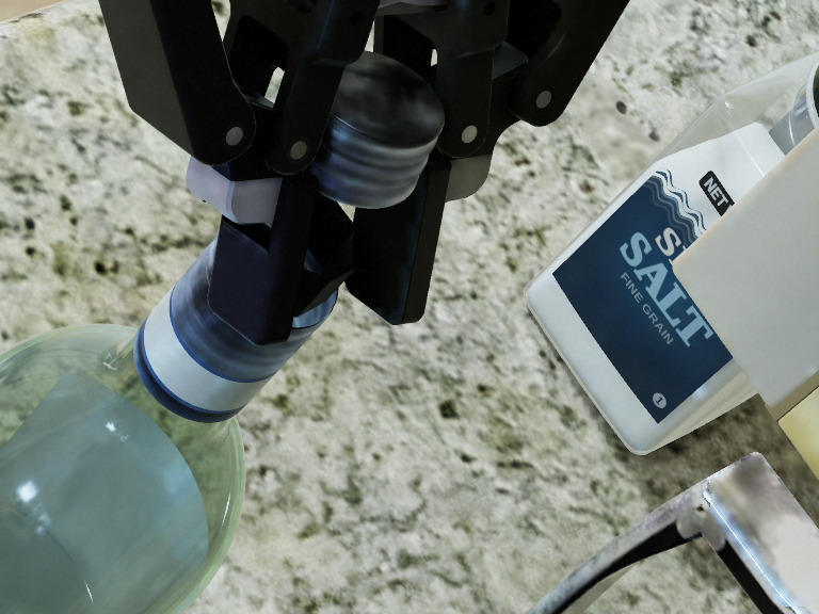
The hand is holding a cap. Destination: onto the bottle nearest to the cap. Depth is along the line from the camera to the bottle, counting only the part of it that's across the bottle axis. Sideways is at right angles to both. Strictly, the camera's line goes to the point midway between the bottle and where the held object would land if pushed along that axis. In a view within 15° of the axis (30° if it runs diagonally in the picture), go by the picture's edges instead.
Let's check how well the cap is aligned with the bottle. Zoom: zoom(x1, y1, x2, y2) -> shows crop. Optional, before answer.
zoom(160, 40, 500, 380)
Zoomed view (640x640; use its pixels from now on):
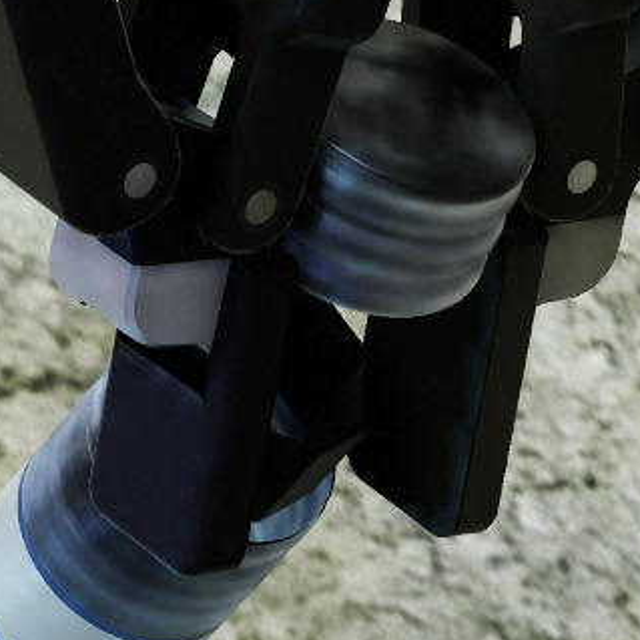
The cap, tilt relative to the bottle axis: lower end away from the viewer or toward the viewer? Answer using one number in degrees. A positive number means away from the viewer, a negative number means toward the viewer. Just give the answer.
-7.9
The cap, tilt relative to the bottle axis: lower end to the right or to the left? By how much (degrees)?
right, 13.8°
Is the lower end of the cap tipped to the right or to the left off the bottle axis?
right
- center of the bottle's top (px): (285, 362)
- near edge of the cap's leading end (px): (293, 287)
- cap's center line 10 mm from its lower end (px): (384, 159)
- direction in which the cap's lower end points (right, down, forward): [-0.35, 0.71, 0.61]
